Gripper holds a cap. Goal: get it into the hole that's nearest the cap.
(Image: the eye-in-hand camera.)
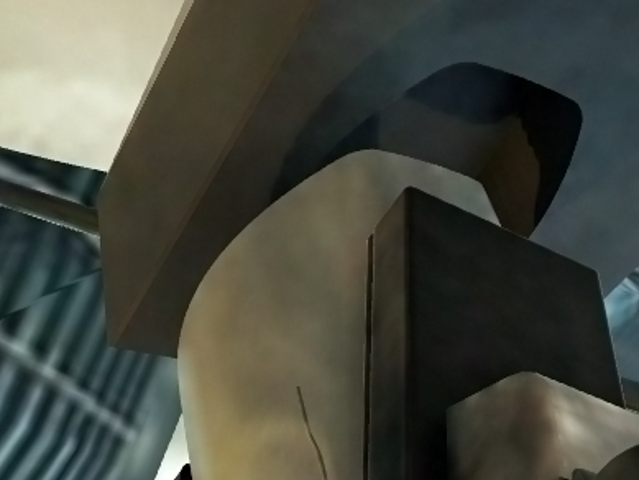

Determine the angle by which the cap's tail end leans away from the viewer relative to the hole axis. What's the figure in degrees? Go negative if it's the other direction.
0.7
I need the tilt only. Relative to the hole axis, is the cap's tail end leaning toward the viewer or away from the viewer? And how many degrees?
0.7° away
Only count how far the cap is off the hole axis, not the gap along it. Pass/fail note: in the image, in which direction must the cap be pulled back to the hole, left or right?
Right
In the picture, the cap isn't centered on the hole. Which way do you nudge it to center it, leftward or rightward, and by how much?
Rightward, 12.6 mm
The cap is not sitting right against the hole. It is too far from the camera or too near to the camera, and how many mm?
Too near to the camera, by 3.4 mm.
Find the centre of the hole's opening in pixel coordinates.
x=410, y=226
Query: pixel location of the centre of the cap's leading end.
x=322, y=299
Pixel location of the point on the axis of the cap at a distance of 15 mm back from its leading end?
x=349, y=405
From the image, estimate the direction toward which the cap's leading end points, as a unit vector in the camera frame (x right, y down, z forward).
[-0.18, -0.77, 0.61]
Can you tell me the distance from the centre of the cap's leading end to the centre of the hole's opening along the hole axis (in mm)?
10.0
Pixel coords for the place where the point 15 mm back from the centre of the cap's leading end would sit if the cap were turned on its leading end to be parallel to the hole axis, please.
x=348, y=405
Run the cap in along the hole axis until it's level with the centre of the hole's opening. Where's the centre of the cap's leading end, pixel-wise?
x=307, y=238
